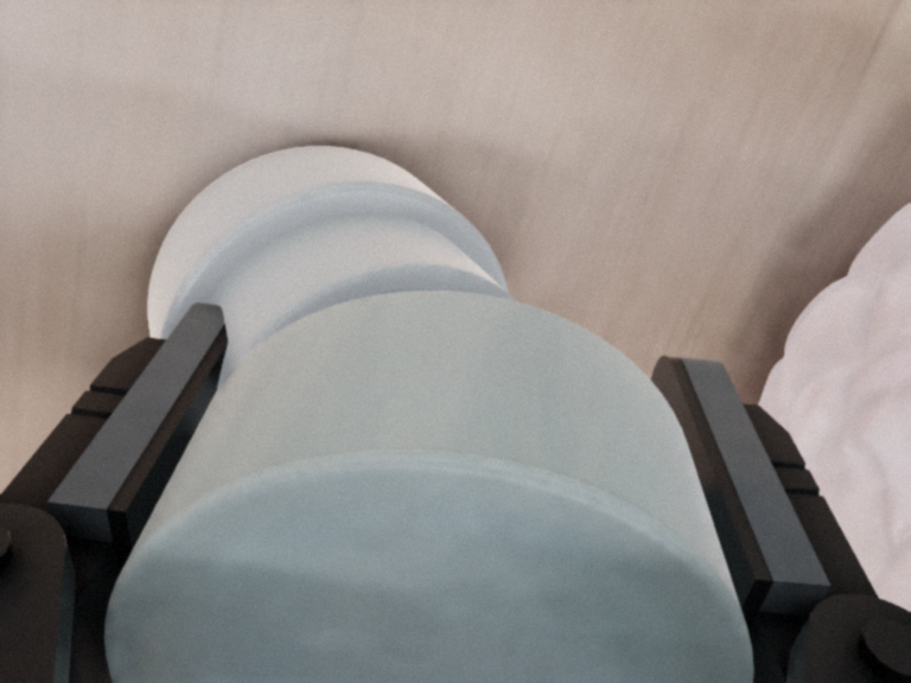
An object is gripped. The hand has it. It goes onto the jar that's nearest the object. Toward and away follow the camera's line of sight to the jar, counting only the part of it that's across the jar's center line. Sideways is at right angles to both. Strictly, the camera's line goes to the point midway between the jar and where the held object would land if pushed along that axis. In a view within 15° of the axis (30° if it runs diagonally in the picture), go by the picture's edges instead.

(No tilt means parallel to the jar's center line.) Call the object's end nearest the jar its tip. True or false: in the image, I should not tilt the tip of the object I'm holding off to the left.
False
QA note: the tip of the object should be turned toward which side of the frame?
Left
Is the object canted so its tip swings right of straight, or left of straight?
Right
